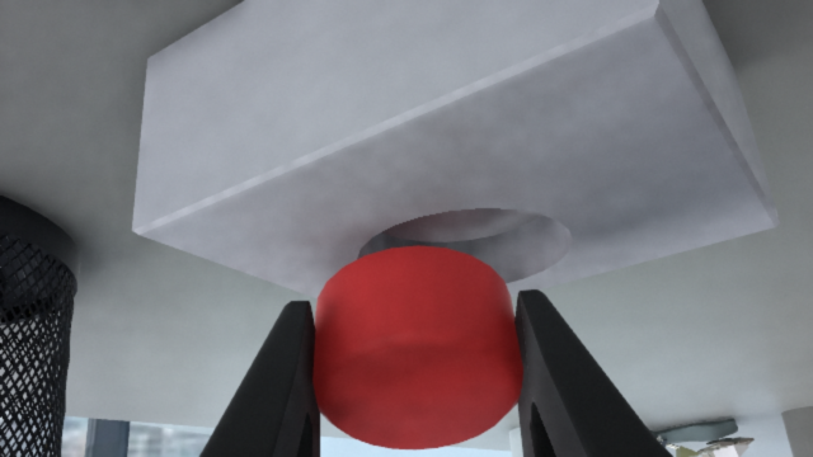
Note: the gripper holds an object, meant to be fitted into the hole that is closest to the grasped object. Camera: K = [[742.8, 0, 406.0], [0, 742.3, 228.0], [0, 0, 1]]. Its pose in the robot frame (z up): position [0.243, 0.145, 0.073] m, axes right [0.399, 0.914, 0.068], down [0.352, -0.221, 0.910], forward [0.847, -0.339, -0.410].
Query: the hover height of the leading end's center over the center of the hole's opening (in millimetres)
8.2 mm

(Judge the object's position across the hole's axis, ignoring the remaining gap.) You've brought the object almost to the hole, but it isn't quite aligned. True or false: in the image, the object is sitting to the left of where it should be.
True

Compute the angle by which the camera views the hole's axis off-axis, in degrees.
68°

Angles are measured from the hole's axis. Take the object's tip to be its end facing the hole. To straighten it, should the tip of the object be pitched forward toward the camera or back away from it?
The tip should be pitched forward toward the camera.

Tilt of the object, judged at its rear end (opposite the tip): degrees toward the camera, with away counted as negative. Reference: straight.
21°

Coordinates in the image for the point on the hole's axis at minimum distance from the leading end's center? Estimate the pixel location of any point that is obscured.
[469, 304]

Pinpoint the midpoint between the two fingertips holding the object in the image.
[414, 321]

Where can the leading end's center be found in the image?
[413, 313]

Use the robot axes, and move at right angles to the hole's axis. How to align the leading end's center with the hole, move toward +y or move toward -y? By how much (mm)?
+y, 8.8 mm

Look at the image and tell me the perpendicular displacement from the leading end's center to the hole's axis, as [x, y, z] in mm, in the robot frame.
[1.2, 8.8, 0.0]

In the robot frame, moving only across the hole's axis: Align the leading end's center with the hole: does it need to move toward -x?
No

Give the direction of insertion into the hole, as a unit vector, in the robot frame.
[0.00, 0.00, -1.00]

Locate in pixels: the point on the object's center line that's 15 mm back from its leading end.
[419, 396]

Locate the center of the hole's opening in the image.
[464, 255]

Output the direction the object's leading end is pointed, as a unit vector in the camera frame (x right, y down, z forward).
[-0.04, -0.71, 0.71]

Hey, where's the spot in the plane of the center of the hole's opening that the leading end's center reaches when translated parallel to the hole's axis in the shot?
[410, 264]

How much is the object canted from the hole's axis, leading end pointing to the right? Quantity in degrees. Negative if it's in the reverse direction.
0

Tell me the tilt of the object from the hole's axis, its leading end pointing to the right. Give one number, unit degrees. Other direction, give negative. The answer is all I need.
0
